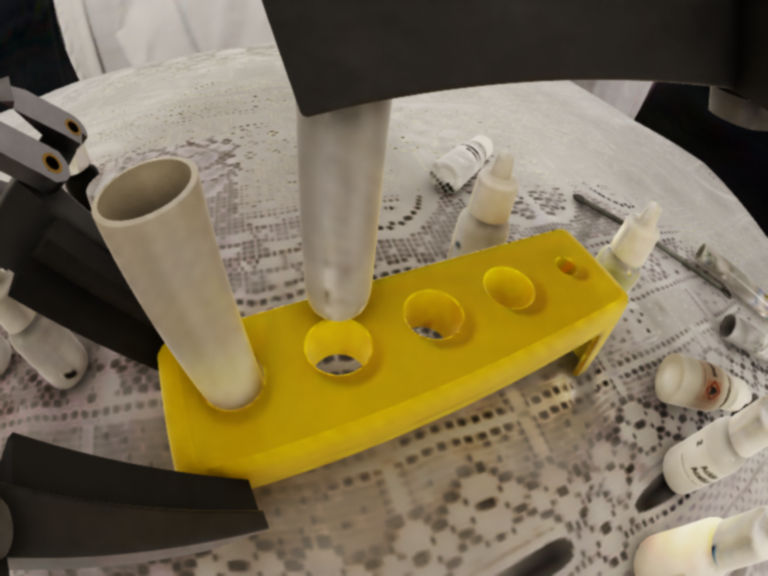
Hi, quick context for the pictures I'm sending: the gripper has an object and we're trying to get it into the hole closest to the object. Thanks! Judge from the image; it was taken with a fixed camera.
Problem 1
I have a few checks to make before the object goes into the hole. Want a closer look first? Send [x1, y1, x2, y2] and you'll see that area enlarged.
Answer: [170, 0, 580, 410]
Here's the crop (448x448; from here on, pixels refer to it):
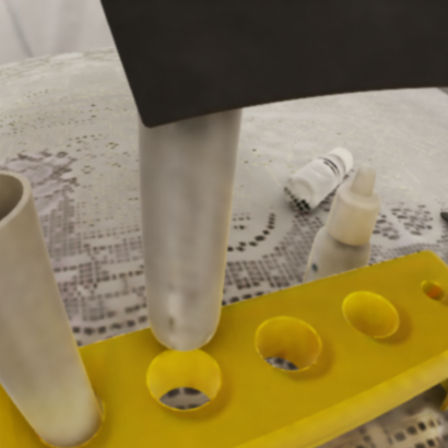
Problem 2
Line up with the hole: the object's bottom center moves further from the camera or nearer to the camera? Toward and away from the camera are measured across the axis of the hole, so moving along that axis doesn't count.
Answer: nearer
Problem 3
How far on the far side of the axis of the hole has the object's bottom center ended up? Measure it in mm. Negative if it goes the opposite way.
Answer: 9.1
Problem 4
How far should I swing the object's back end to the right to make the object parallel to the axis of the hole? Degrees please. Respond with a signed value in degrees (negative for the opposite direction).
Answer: 0
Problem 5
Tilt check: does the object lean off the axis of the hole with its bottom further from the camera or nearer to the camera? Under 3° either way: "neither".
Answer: nearer
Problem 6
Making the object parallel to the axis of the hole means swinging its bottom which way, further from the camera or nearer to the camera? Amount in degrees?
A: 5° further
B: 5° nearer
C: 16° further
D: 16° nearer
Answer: A
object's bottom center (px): (183, 333)
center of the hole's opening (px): (184, 377)
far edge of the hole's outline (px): (183, 348)
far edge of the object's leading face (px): (183, 313)
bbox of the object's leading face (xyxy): [154, 313, 212, 355]
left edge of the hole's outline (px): (148, 377)
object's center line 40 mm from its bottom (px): (187, 168)
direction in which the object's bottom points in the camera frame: [-0.09, 0.72, 0.68]
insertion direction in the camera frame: [-0.09, 0.66, 0.75]
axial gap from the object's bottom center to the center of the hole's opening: 4.2 mm
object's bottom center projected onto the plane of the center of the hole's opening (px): (183, 344)
